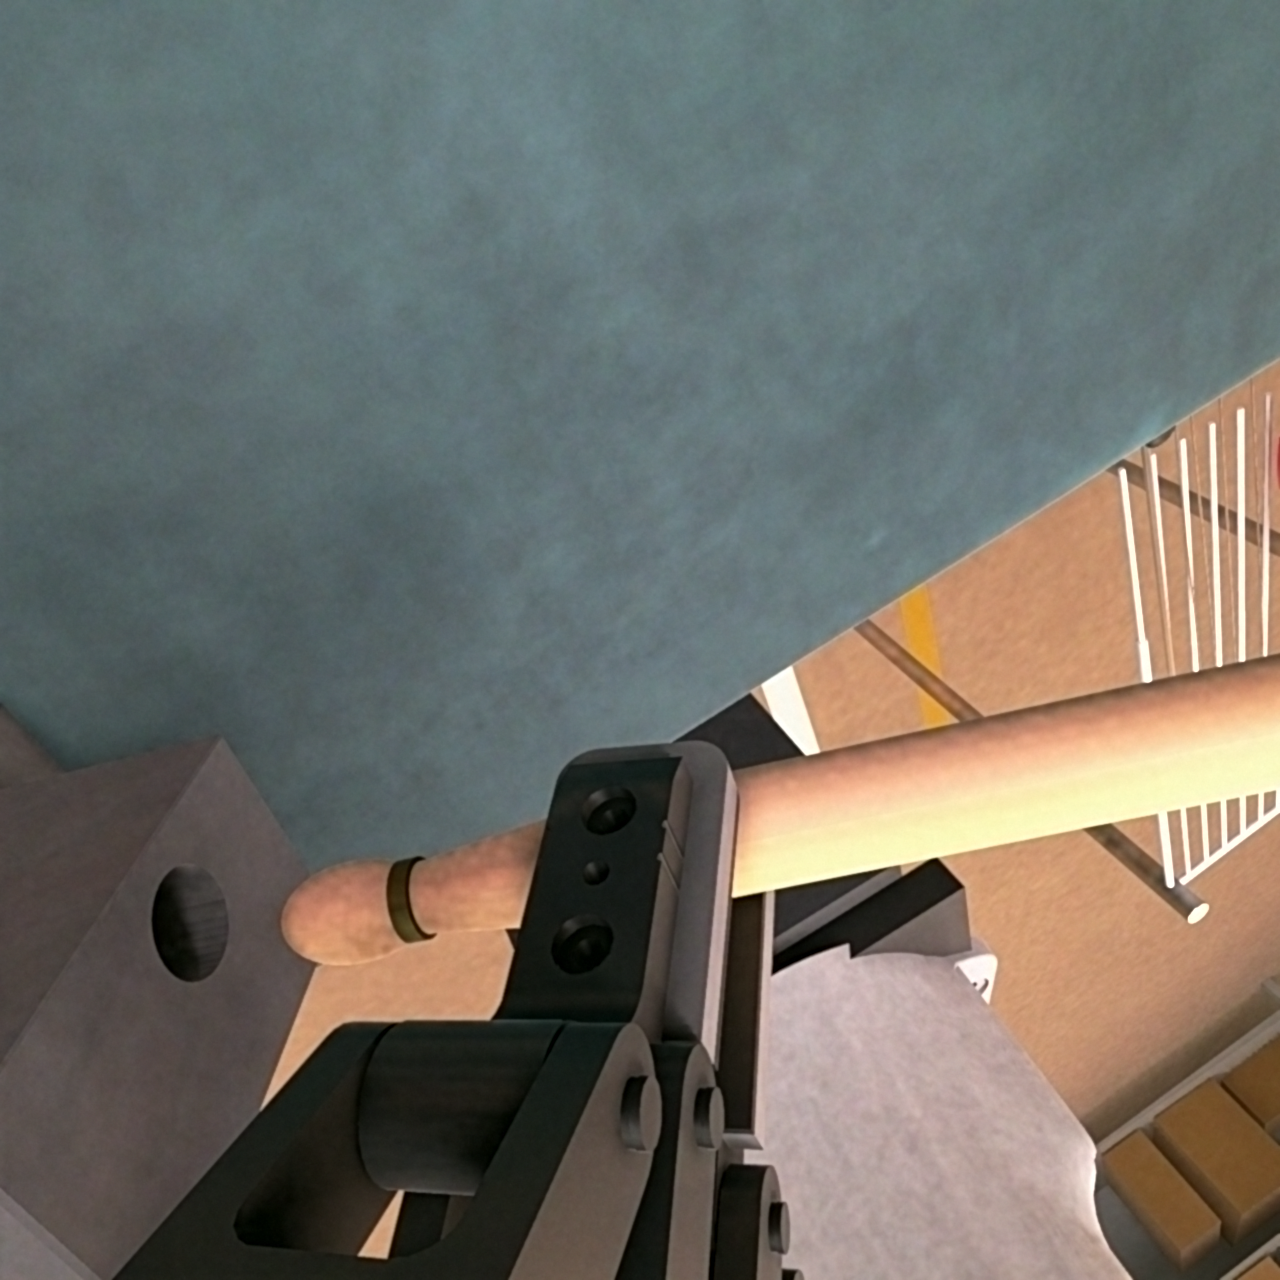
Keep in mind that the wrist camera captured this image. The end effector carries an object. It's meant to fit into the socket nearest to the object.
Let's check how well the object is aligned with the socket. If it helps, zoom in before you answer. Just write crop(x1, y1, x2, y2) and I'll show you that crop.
crop(80, 660, 570, 1150)
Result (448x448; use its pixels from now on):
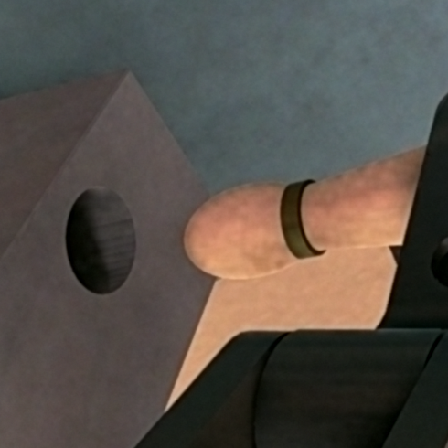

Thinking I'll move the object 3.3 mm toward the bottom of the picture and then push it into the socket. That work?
No. That move goes the wrong way. Shift the object 3.3 mm toward the top of the picture. Then slide it straight in.

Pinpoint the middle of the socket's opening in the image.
(102, 239)

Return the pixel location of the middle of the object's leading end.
(189, 242)

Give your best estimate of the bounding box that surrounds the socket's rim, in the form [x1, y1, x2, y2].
[65, 186, 136, 294]

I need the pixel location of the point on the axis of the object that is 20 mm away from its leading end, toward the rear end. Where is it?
(310, 218)

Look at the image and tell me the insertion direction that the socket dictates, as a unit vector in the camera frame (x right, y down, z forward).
[-0.95, 0.24, 0.18]

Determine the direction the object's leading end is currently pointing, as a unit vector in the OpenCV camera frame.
[-0.96, 0.23, 0.17]

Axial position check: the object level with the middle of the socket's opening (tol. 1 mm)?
no

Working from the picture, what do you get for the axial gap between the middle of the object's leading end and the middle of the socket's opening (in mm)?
15.0 mm

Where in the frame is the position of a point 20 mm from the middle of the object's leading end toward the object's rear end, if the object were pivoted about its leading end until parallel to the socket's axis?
(309, 217)

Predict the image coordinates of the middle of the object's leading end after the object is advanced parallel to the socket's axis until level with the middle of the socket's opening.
(104, 261)
